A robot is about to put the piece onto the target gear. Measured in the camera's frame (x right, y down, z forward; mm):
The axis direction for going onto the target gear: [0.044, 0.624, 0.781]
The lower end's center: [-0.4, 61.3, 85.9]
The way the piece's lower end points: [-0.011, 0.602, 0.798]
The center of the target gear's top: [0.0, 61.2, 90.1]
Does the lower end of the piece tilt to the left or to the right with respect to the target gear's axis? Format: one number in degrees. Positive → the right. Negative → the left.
-3

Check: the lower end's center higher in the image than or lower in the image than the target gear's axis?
Lower

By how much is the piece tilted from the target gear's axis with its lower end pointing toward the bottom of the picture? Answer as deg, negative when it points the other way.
-2
